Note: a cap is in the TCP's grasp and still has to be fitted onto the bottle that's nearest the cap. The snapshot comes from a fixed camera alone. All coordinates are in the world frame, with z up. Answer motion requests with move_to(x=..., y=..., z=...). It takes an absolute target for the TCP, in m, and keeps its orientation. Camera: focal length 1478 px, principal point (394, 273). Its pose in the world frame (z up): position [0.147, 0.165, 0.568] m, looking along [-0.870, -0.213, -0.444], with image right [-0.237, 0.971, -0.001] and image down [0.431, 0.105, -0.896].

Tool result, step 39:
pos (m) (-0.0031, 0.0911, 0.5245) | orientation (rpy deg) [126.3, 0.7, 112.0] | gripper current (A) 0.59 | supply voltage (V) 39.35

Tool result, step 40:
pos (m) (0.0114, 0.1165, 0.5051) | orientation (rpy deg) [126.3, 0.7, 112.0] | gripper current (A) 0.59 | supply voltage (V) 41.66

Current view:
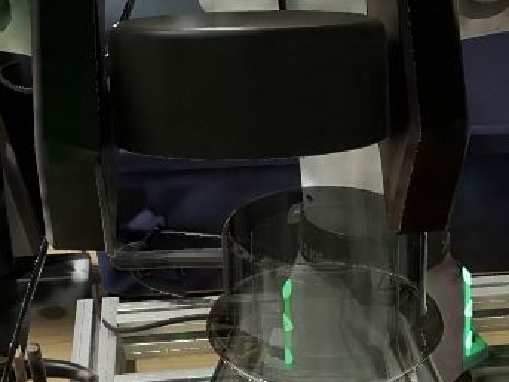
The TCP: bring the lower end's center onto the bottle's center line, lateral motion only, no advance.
move_to(x=0.0003, y=0.1210, z=0.5051)
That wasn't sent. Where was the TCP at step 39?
(-0.0031, 0.0911, 0.5245)
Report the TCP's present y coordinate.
0.1165
